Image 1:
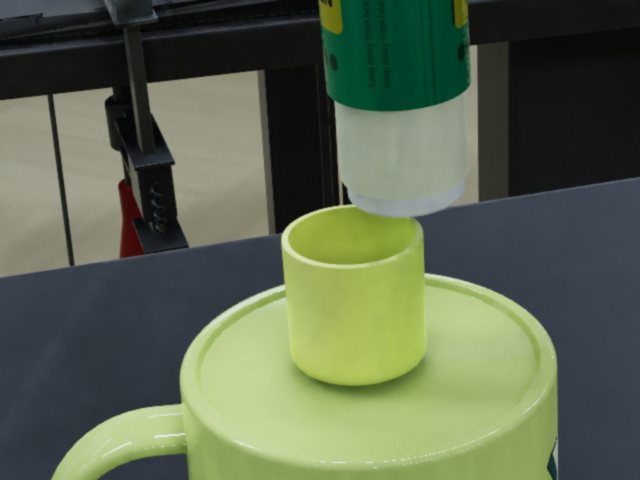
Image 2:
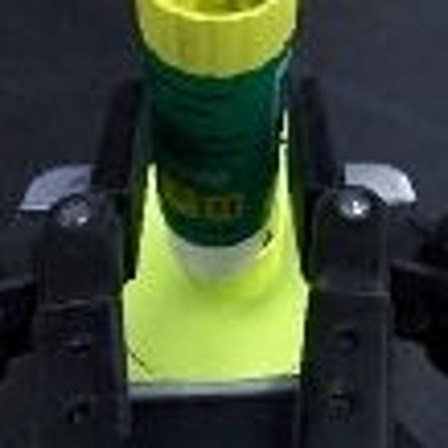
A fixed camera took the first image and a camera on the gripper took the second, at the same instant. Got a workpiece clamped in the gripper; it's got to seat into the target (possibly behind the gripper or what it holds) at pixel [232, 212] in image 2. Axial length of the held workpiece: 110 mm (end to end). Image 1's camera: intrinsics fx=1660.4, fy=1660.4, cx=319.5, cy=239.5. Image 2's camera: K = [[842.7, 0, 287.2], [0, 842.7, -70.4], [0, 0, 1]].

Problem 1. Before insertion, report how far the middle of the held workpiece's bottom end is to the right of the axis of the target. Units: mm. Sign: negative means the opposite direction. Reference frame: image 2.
-4.4
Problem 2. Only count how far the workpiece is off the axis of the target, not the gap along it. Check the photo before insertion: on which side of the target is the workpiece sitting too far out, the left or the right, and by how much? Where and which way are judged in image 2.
The left, 4.4 mm
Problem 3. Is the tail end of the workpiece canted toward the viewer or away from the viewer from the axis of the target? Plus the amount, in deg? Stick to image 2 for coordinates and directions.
away, 1.3°
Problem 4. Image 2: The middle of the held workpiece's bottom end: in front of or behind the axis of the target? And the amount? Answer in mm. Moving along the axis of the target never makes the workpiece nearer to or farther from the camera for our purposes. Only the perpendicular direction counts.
in front, 11.2 mm
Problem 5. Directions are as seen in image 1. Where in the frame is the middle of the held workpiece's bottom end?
(406, 193)
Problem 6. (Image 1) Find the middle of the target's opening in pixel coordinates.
(352, 235)
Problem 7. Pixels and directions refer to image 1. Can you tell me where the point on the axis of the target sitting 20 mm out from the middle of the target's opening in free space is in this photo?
(347, 150)
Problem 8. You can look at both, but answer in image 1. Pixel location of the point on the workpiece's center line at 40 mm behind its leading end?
(393, 14)
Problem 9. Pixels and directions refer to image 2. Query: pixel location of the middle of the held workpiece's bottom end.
(217, 236)
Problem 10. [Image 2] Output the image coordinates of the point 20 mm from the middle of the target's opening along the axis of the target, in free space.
(232, 178)
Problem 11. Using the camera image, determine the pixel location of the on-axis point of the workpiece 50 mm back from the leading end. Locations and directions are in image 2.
(217, 136)
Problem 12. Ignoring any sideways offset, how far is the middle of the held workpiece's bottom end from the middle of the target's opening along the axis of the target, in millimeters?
9.4 mm
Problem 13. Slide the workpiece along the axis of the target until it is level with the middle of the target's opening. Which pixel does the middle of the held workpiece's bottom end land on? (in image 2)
(217, 251)
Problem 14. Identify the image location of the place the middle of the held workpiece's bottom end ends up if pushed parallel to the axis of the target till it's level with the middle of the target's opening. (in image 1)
(407, 232)
